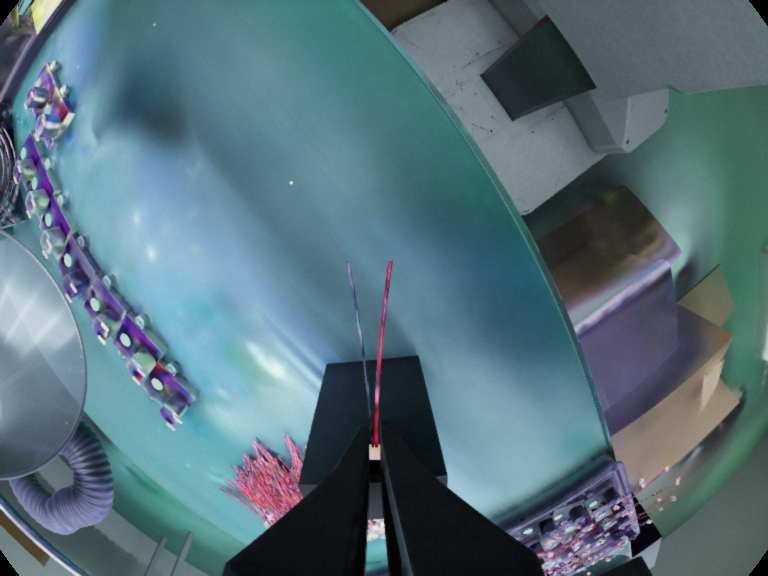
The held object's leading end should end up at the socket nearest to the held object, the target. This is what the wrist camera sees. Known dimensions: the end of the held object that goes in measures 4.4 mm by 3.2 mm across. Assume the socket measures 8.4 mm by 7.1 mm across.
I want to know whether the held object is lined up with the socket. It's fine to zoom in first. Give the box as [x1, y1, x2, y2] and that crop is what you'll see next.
[320, 400, 420, 500]
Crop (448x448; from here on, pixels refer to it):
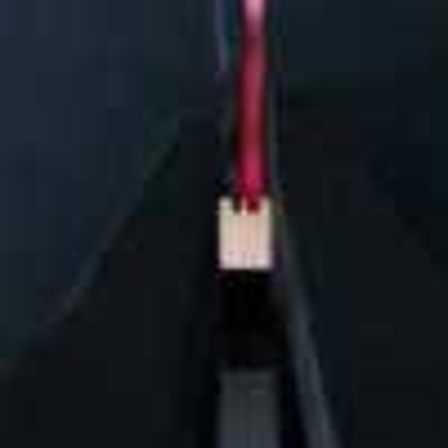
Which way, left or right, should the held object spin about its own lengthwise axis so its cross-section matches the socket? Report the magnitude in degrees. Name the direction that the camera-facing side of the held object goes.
Can't tell exactly from this view: probably between 3° left and 24° right. I'd look again from closer, or from another side.
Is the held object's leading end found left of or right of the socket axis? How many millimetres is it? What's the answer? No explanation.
Right, 0.4 mm
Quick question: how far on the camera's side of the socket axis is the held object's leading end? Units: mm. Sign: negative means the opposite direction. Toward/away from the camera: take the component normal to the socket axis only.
-1.7
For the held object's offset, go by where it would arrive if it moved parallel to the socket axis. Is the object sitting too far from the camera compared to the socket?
Yes
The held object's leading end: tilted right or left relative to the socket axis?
Left
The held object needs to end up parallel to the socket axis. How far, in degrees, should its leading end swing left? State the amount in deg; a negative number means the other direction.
-6
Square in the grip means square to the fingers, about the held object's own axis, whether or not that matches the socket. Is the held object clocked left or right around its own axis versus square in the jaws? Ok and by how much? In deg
Can't tell exactly from this view: probably between 15° left and 13° right. I'd look again from closer, or from another side.
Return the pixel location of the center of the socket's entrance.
[250, 301]
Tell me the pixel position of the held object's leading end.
[246, 257]
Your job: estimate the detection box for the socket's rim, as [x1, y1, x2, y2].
[199, 266, 301, 336]
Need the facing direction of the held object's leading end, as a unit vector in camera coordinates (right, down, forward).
[0.00, 0.96, 0.28]
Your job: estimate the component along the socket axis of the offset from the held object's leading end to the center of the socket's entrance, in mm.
3.9 mm
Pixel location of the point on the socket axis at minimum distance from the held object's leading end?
[244, 272]
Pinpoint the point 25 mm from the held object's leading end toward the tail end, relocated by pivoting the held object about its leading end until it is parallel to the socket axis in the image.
[207, 32]
